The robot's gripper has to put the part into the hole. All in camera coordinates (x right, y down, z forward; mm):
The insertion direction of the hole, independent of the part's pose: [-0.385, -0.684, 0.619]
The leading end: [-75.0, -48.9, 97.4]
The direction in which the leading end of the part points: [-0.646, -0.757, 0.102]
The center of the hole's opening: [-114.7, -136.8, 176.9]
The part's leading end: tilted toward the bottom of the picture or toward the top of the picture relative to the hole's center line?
Up
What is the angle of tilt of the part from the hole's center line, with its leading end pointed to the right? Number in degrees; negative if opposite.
-21
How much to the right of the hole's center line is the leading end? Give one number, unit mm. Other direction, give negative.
-9.0
